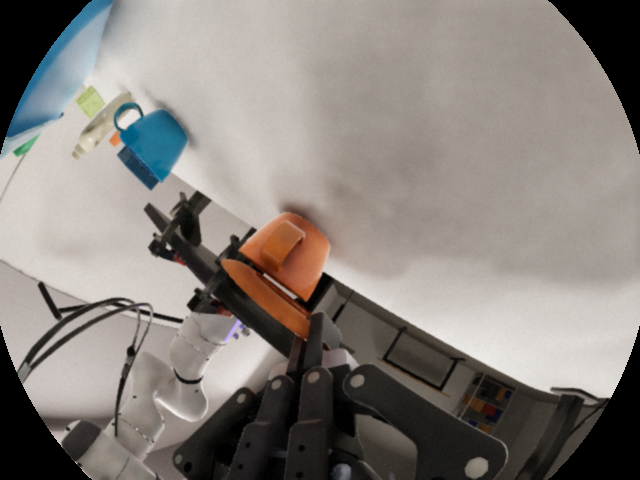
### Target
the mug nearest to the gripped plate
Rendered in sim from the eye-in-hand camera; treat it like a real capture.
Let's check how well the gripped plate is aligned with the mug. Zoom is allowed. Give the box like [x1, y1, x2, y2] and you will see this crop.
[210, 180, 420, 390]
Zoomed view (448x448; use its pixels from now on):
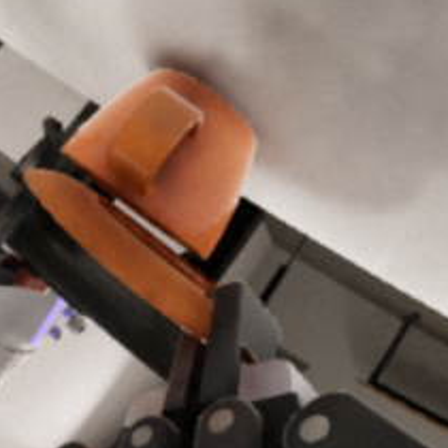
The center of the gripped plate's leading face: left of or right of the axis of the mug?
Right
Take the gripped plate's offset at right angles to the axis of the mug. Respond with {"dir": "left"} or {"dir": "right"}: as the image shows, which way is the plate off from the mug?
{"dir": "right"}
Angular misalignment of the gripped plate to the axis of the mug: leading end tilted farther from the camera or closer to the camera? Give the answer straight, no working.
Closer
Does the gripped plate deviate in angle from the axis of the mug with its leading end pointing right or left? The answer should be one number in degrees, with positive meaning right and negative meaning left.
3
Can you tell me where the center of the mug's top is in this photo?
(131,207)
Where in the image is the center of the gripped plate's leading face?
(165,248)
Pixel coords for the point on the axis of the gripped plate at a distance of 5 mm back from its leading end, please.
(155,260)
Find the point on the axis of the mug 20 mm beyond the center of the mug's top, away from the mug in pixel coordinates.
(95,256)
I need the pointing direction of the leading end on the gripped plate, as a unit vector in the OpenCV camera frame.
[0.61, -0.75, 0.23]
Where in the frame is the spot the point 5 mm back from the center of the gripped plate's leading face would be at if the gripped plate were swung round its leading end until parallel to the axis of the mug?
(156,260)
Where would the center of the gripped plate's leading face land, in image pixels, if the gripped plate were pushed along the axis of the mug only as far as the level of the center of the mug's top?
(173,237)
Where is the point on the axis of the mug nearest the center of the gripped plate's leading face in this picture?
(123,217)
